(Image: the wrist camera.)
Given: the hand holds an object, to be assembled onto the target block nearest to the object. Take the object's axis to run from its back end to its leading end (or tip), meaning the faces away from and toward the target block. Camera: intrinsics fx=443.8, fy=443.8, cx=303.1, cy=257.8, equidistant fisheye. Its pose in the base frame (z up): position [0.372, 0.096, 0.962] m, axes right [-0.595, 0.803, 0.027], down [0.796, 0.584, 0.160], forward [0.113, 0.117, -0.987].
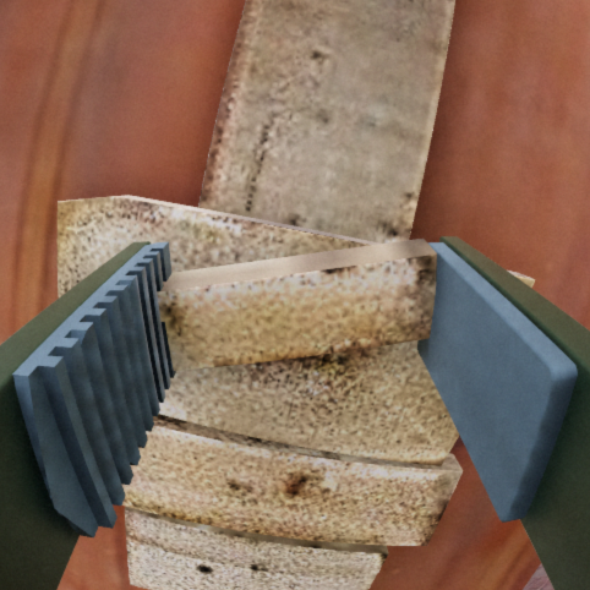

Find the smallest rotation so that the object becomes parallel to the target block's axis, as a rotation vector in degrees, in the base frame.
[7, -9, 0]
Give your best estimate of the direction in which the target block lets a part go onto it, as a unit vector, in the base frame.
[0.00, 0.00, -1.00]
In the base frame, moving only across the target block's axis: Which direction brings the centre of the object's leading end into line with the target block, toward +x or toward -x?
+x
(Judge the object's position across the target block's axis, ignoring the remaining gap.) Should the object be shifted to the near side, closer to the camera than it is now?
No
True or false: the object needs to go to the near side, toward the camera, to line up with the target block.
False
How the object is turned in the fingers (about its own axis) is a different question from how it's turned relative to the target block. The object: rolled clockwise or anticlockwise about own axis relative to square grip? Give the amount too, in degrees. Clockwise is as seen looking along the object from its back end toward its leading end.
Anticlockwise, 7°
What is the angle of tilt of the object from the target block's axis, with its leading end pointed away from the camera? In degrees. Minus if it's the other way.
-11
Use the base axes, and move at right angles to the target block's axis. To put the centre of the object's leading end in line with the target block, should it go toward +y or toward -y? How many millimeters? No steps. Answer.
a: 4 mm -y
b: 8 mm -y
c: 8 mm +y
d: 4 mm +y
d
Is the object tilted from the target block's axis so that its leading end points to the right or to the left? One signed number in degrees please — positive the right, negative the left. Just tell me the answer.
-1
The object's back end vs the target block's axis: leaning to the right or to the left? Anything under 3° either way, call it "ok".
ok
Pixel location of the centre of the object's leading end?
[296, 296]
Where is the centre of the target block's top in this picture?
[278, 341]
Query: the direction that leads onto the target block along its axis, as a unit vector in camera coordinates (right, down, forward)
[-0.03, -0.16, 0.99]
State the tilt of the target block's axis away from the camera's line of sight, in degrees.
20°
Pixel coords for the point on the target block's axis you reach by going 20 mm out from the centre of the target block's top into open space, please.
[274, 381]
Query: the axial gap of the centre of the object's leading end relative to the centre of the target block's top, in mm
6 mm
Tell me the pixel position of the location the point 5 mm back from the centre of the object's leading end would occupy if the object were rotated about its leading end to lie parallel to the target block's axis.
[296, 302]
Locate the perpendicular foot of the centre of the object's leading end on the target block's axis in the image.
[277, 350]
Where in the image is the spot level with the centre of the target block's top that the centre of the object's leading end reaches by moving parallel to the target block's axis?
[296, 289]
